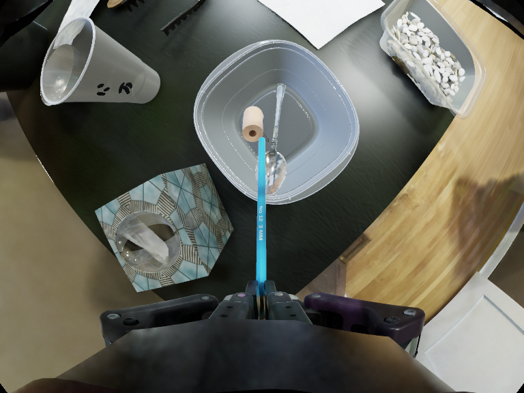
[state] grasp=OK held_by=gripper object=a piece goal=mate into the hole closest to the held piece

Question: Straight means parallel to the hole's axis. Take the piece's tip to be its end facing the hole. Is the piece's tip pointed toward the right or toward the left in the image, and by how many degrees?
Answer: Toward the right, 2°

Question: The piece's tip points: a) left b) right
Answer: b

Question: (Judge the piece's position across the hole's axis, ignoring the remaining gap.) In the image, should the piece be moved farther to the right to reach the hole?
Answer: No

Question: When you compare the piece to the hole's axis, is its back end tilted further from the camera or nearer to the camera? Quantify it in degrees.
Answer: further, 5°

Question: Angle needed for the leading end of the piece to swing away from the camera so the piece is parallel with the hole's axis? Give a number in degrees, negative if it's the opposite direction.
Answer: +5
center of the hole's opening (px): (252, 133)
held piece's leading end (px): (261, 139)
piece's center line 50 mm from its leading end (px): (261, 173)
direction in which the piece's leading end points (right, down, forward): [0.00, -0.82, 0.57]
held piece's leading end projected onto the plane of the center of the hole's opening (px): (261, 134)
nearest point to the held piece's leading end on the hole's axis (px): (252, 137)
